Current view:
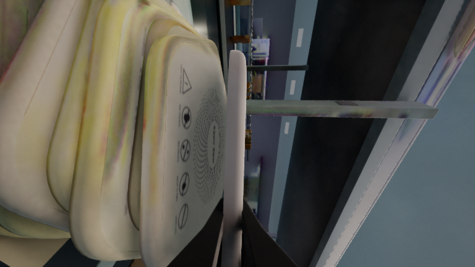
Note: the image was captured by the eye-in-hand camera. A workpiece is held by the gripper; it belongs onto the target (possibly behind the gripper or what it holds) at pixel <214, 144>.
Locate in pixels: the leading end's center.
(229, 156)
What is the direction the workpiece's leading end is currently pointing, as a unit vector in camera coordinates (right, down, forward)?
[-1.00, -0.03, -0.03]
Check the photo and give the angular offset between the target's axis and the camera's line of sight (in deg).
76
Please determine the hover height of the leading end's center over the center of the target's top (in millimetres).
21
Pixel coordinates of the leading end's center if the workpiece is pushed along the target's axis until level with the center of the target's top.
(213, 155)
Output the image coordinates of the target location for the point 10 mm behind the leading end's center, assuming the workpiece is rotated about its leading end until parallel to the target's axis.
(237, 156)
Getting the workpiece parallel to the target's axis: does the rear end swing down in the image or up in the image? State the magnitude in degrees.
0°
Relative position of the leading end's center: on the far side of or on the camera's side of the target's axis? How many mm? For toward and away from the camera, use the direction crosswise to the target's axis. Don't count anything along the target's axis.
Hard to tell from this view: probably between 10 mm to the camera's side and 12 mm to the far side. A closer look or another angle would help.
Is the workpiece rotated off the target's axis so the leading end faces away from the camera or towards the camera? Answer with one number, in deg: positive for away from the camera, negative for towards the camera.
-8
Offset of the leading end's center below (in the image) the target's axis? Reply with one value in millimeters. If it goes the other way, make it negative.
15
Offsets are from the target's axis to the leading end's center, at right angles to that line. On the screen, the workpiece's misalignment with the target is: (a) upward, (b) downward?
(b) downward
